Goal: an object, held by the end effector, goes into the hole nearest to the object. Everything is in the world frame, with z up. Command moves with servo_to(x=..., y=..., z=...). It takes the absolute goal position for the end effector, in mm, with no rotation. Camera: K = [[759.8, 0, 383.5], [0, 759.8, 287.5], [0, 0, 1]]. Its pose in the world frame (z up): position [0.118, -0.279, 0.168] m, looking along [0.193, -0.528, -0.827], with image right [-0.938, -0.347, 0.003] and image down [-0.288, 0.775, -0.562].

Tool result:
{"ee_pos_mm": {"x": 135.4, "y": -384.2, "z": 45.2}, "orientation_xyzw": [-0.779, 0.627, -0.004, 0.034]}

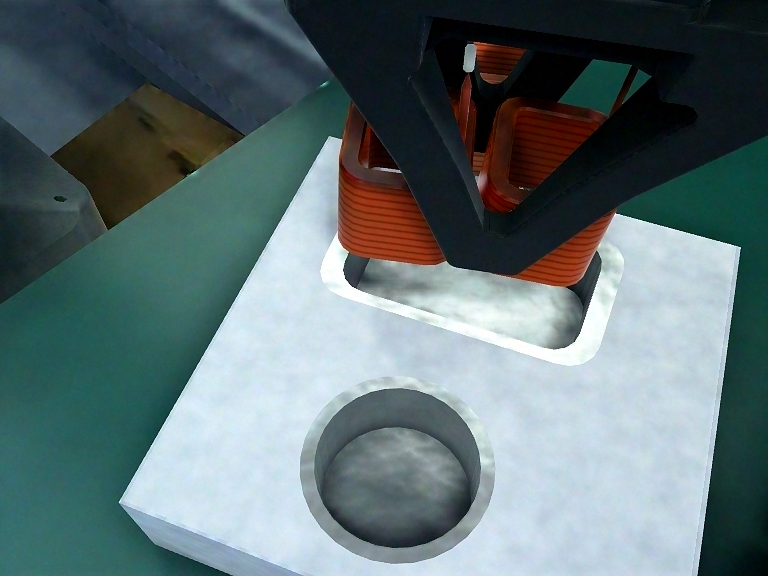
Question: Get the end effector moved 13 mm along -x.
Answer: servo_to(x=122.4, y=-384.2, z=45.2)
